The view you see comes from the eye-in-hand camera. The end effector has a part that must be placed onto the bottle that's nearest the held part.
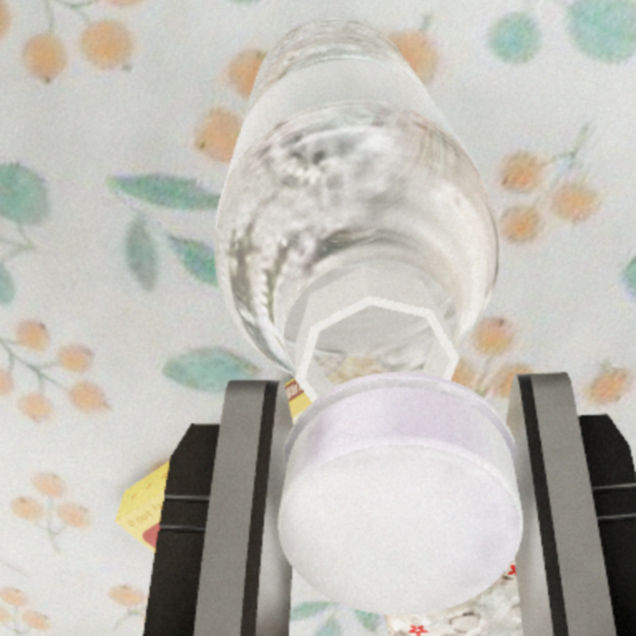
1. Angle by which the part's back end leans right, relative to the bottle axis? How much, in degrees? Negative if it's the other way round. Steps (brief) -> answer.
Leading end at [400, 469]
10 mm back along its center line: [401, 519]
If it were straight, that would be at [409, 519]
The difference has a component of 8.7 px left
At about 8.06 px/mm, that's 8.7 / 8.06 = 1.1 mm
Its back end leans asin(1.1 / 10) = 6° that way, so its leading end points right
Answer: -6
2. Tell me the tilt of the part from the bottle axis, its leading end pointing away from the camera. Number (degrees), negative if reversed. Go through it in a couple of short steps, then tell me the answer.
If it were straight, the part would be seen about 40° from end-on
It's seen about 39° from end-on
Its back end leans 40 - 39 = 1° towards the camera, so its leading end points away from the camera
Answer: 1
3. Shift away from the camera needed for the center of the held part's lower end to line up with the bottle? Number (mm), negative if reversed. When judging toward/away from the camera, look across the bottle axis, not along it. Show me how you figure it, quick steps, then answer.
Leading end at [400, 469], bottle at [377, 369]
Gap along the axis ≈ 23.1 mm
Pushed straight on, it lands at [383, 377]
Its miss has a component of 8.6 px away from the camera
Scale that way ≈ 5.34 px/mm
Offset = 8.6 / 5.34 = 1.6 mm
Answer: -1.6
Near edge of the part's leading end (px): [383, 371]
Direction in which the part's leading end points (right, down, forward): [-0.05, -0.44, 0.90]
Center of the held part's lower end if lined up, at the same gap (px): [393, 461]
